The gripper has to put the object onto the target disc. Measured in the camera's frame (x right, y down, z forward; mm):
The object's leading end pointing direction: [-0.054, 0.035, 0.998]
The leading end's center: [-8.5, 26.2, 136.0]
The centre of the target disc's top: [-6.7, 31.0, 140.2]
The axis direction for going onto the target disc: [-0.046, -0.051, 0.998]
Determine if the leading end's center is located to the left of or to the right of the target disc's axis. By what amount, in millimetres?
2.0 mm left
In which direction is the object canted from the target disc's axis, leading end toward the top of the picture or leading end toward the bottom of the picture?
down
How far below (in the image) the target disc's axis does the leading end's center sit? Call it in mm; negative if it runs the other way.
-5.0
